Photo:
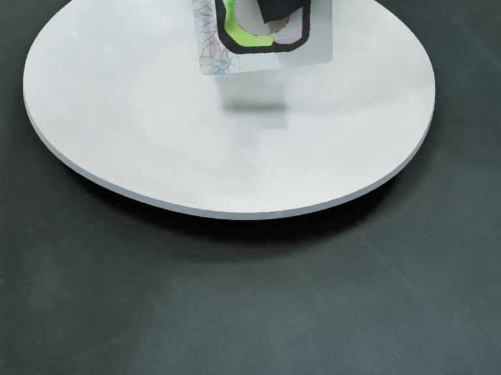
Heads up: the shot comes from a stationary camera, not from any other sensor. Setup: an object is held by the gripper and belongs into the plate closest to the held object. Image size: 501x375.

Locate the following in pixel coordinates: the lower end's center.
[263, 52]
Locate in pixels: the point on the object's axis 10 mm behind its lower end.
[261, 21]
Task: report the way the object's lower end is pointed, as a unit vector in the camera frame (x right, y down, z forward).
[0.07, 0.80, 0.60]
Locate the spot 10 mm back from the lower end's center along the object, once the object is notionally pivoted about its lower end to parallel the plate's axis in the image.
[265, 24]
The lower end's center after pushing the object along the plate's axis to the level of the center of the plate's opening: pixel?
[261, 67]
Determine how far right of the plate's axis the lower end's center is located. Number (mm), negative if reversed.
+8.7
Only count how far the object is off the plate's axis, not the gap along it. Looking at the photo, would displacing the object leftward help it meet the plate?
Yes
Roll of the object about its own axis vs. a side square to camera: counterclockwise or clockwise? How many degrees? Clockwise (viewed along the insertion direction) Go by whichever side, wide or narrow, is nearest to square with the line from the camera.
4 degrees counterclockwise
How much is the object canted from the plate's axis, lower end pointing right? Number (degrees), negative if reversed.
+8
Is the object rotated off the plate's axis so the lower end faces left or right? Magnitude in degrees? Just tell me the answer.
8 degrees right
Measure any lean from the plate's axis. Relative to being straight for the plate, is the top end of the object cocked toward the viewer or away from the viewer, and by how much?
Away from the viewer, 8°
